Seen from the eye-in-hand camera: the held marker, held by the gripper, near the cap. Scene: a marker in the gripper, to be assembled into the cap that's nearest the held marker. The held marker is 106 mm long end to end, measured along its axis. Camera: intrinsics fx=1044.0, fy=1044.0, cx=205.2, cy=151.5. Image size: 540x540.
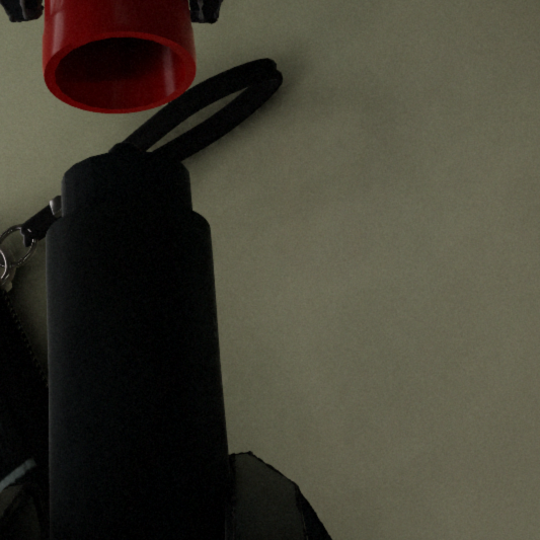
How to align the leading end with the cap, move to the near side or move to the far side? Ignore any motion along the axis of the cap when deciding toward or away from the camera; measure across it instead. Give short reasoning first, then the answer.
Leading end at (124, 143), cap at (120, 74)
Gap along the axis ≈ 11.0 mm
Pushed straight in, it lands at (119, 68)
Its miss has a component of 7.0 px to the near side
Scale that way ≈ 4.36 px/mm
Offset = 7.0 / 4.36 = 1.6 mm
Answer: Far side

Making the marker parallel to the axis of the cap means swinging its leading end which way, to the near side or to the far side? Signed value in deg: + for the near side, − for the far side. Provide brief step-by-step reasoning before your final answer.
Leading end at (124, 143)
30 mm back along its center line: (135, 388)
If it were straight, that would be at (138, 387)
The difference has a component of 0.4 px to the far side
At about 2.67 px/mm, that's 0.4 / 2.67 = 0.1 mm
Its tail end leans asin(0.1 / 30) = 0° that way
Answer: 0

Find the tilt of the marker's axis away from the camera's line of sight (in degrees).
61

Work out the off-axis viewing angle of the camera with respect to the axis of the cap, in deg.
57

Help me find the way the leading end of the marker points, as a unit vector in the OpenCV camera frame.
[-0.08, -0.88, 0.48]
